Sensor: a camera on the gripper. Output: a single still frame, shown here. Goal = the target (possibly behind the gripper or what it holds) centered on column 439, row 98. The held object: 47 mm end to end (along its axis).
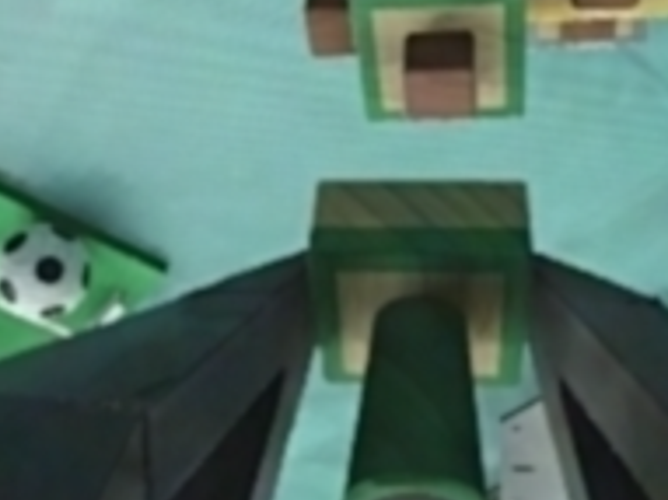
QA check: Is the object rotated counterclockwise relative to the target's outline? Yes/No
No
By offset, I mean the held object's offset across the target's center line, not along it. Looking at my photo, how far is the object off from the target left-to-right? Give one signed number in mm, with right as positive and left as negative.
-2 mm
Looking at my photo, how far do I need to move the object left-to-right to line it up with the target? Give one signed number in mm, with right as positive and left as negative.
+2 mm
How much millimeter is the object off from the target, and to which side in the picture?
2 mm to the left
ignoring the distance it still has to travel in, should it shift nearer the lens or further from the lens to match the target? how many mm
nearer the lens, 2 mm
